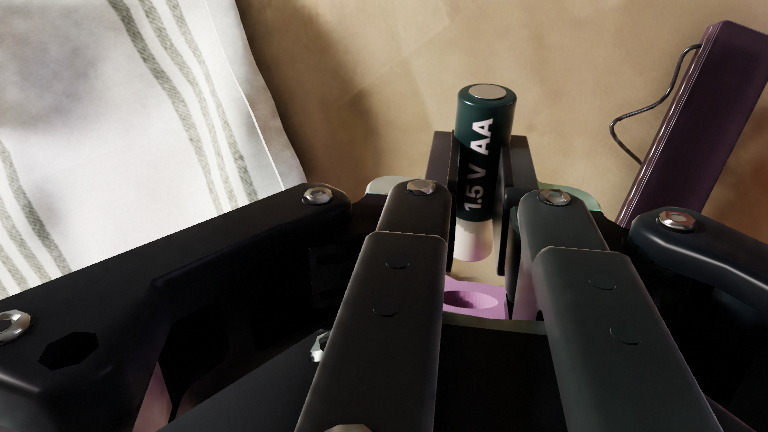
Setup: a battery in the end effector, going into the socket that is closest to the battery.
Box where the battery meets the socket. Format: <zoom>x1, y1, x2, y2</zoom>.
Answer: <zoom>320, 30, 620, 330</zoom>
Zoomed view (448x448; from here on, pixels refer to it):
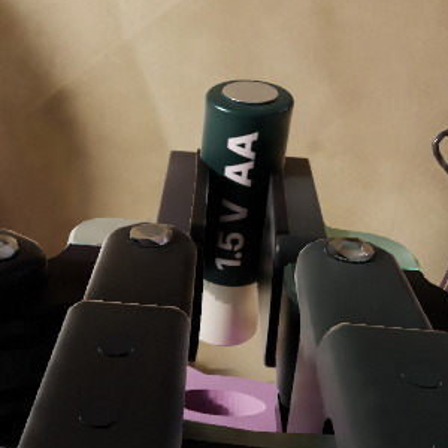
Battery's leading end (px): (220, 329)
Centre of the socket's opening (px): (218, 401)
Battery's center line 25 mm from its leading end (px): (233, 225)
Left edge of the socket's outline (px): (171, 397)
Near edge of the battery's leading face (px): (218, 351)
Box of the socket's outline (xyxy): [172, 389, 265, 416]
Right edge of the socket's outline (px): (265, 406)
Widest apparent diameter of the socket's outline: 94 px
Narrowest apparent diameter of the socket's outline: 26 px
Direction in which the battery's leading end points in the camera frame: [0.01, 0.80, 0.59]
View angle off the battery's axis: 50°
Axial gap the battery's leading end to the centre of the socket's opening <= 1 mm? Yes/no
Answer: No
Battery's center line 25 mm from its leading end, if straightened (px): (228, 205)
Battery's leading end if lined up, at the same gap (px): (223, 325)
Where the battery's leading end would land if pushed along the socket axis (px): (215, 408)
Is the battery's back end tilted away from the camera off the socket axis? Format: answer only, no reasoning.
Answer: No
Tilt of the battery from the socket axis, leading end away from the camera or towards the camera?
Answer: Away
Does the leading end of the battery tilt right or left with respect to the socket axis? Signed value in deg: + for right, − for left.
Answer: -3
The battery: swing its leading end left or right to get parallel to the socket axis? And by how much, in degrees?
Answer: 3° right
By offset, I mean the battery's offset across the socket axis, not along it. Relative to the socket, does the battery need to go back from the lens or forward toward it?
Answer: Back from the lens, 5 mm.
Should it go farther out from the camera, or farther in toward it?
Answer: Farther out from the camera, 5 mm.
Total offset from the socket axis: 5 mm
